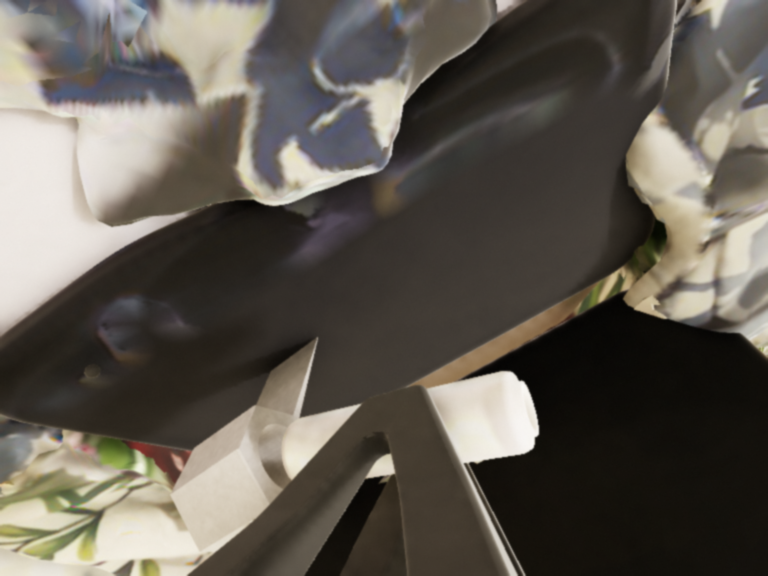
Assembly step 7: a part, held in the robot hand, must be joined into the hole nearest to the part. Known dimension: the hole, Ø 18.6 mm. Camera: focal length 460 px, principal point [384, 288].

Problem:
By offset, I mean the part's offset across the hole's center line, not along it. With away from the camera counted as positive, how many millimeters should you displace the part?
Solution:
5 mm
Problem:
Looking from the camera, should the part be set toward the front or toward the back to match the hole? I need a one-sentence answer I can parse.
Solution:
It should be set toward the back.
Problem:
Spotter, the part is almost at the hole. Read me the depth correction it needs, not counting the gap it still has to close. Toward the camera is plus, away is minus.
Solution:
-5 mm
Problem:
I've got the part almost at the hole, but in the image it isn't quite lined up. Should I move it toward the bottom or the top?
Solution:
top
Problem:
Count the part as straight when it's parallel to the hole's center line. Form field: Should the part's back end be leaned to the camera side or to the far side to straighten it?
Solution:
The back end should be leaned 4° to the far side.
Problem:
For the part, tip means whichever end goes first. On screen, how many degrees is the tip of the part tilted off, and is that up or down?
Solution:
17°, up
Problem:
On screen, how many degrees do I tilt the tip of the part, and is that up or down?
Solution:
17°, down
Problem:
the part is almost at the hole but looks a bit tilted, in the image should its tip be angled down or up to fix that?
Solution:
its tip should be angled down.
